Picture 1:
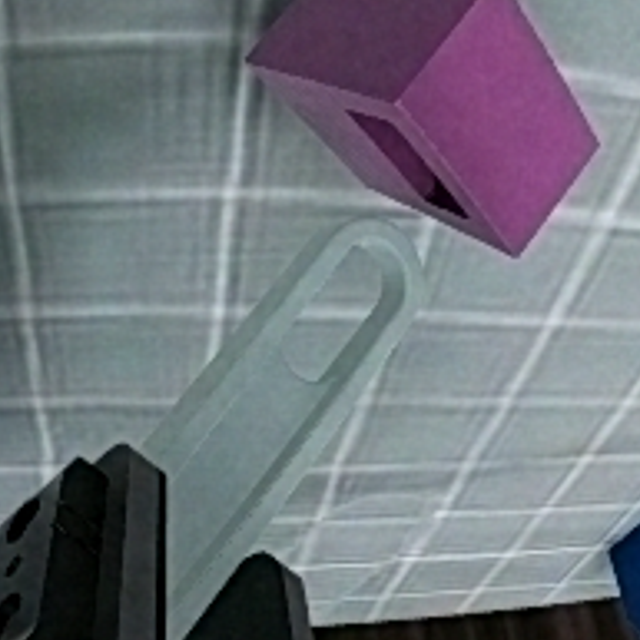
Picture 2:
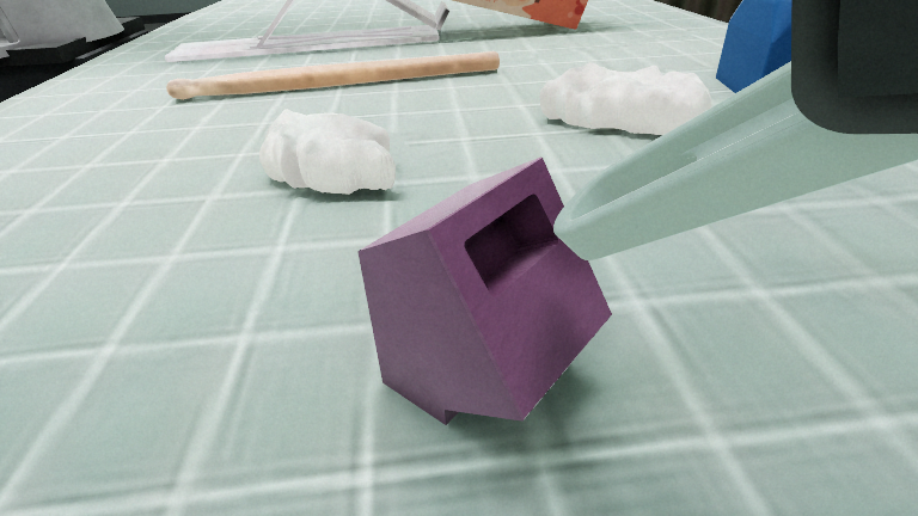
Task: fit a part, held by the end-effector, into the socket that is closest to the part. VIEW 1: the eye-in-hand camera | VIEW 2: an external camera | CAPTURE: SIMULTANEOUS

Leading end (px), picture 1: [396, 235]
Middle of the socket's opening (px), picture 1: [410, 165]
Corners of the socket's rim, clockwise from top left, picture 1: [341, 106], [392, 122], [474, 223], [423, 200]
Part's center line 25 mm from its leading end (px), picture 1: [305, 355]
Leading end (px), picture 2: [573, 223]
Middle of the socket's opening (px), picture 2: [515, 242]
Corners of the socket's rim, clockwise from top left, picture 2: [462, 242], [536, 190], [559, 242], [491, 301]
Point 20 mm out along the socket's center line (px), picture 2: [599, 223]
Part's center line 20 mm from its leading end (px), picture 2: [652, 188]
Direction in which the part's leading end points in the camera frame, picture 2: [-0.45, 0.23, 0.87]
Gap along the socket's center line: 9 mm
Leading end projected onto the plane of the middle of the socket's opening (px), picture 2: [539, 231]
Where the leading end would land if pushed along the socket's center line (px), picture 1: [429, 193]
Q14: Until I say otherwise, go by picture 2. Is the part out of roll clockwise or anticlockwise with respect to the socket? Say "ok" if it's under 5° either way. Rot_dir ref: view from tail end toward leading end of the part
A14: Anticlockwise
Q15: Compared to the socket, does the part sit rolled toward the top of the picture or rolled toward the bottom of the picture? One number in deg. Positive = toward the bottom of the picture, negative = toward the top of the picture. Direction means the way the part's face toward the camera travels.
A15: 14
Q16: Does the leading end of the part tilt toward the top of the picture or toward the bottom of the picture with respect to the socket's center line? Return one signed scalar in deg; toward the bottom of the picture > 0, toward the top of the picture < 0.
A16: 7
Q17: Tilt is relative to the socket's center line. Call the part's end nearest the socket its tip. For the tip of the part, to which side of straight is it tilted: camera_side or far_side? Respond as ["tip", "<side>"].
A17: ["tip", "far_side"]
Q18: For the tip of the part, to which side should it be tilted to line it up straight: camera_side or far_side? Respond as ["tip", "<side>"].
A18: ["tip", "camera_side"]
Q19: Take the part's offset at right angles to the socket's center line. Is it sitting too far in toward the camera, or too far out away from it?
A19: Too far out away from it
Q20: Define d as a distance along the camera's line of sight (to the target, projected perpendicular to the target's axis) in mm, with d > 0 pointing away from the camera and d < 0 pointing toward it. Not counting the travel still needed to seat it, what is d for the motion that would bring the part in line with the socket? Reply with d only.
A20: -8
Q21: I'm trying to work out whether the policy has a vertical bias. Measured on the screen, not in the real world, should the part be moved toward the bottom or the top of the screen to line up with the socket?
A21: Bottom
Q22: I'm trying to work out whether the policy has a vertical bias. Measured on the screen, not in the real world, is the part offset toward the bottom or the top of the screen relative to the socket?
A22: Top
